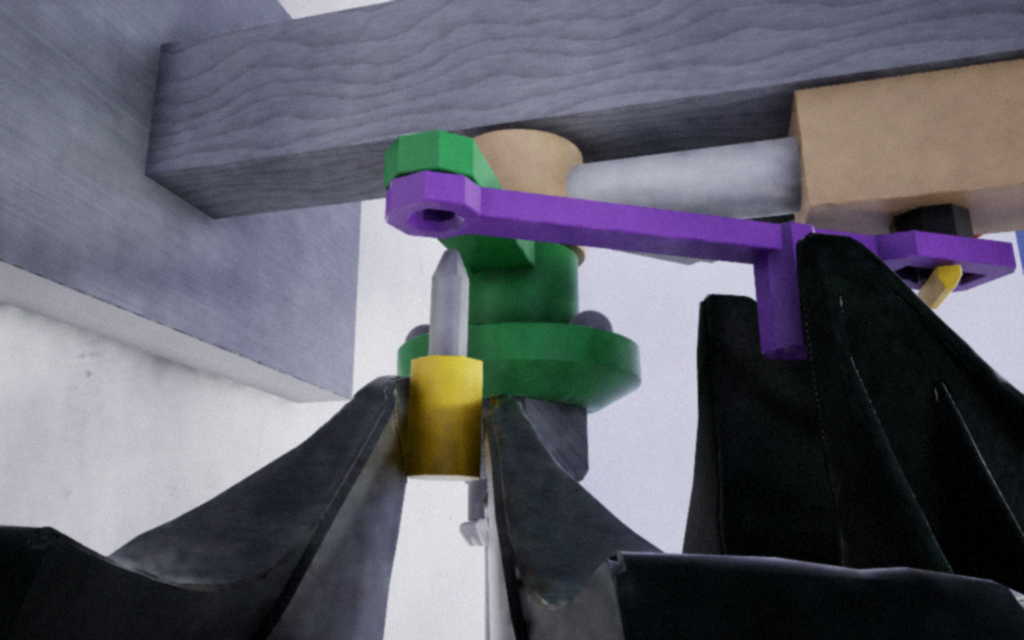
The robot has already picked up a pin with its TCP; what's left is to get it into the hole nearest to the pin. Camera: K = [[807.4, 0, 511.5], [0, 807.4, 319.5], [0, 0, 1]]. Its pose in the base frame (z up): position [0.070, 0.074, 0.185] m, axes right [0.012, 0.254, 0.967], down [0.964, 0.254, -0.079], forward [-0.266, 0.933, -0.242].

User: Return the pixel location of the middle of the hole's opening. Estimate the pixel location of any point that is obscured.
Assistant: [434, 220]
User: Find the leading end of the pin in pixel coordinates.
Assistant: [451, 250]
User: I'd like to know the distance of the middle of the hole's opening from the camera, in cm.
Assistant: 15.6 cm
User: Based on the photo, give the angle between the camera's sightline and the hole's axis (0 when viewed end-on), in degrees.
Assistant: 67.7
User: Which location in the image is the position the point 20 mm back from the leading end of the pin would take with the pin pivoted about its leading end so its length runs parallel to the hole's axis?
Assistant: [450, 352]
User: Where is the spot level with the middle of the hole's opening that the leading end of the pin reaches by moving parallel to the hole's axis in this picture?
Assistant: [452, 224]
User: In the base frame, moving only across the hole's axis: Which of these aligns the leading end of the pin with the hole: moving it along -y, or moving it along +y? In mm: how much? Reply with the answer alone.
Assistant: 3.0 mm -y
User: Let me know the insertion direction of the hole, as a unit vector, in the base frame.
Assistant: [-1.00, 0.00, 0.01]
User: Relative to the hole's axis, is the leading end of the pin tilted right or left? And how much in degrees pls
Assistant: 1.1° right
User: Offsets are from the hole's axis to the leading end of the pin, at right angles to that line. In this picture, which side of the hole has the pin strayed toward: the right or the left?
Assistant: It has strayed toward the right.
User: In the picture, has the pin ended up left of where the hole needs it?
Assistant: No
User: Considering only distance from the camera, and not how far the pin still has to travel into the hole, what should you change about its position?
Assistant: Move it closer to the camera
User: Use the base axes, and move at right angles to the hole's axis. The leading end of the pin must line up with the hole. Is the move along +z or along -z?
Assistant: -z
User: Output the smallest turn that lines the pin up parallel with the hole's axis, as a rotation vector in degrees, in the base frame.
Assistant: [0, -1, 1]
